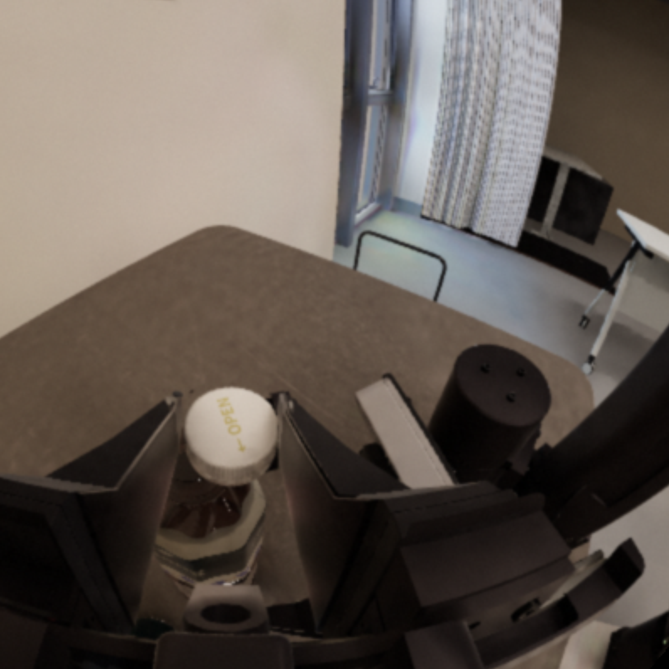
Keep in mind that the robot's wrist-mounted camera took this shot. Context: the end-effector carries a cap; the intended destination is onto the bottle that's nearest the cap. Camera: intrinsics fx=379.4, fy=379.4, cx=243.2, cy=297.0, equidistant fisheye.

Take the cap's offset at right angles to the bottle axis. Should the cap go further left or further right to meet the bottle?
left
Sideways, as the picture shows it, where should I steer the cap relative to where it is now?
Further left
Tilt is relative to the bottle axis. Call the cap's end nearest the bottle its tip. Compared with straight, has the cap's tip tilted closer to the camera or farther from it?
Farther from the camera.
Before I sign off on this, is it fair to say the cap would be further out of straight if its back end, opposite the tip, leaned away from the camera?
No
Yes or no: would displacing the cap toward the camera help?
No
